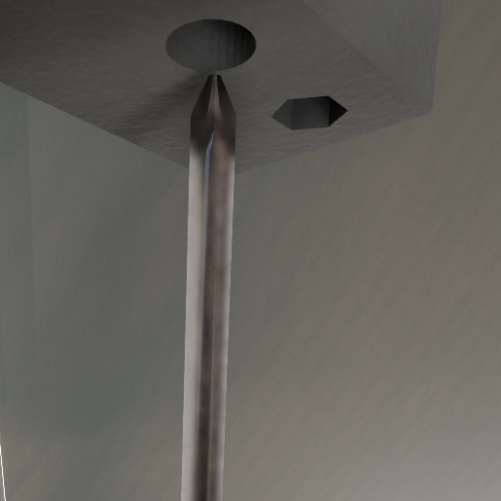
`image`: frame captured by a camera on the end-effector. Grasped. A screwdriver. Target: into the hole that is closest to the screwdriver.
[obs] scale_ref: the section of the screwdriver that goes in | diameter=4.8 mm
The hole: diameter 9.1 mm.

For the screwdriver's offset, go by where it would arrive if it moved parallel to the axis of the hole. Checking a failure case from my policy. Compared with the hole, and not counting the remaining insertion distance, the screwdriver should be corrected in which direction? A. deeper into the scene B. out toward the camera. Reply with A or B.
B

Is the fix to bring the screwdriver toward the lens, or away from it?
Toward the lens, 3 mm.

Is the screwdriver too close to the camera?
No.
